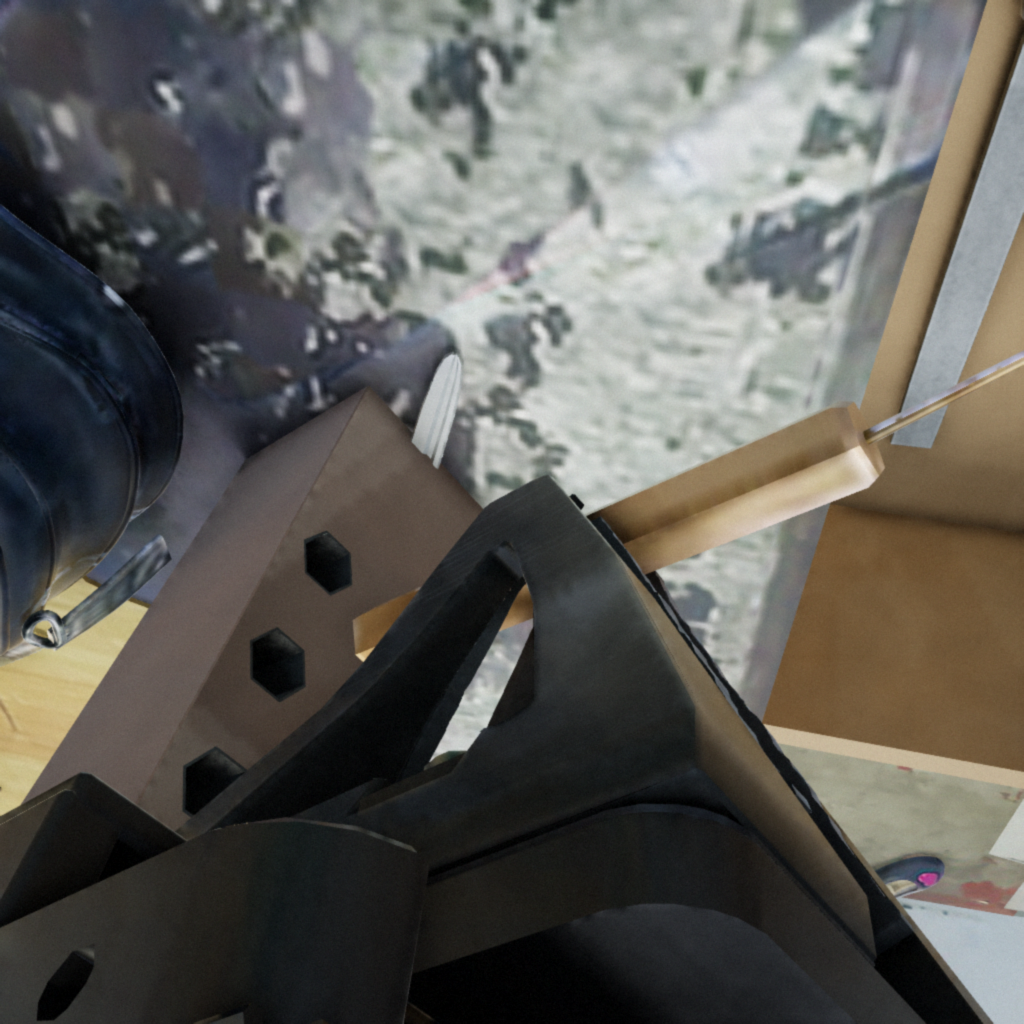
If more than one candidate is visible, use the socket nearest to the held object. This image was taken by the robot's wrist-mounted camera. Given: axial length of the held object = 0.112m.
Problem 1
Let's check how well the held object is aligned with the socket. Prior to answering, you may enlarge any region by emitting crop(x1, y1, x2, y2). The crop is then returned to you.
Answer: crop(180, 580, 400, 800)
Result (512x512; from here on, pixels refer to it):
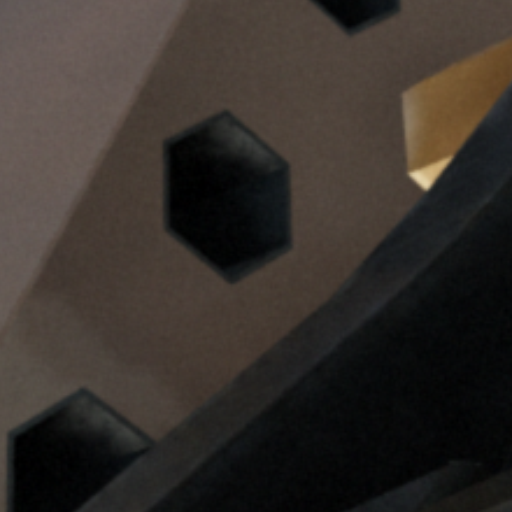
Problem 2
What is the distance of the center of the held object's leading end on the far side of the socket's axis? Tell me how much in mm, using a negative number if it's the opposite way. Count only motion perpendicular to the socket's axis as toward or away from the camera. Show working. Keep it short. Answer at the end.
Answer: Leading end at (448, 148), socket at (228, 195)
Gap along the axis ≈ 24.5 mm
Pushed straight in, it lands at (211, 242)
Its miss has a component of 33.0 px to the near side
Scale that way ≈ 10.89 px/mm
Offset = 33.0 / 10.89 = 3.0 mm
=> -3.0
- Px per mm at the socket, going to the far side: 10.7
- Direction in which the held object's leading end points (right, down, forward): [-0.77, 0.37, 0.52]
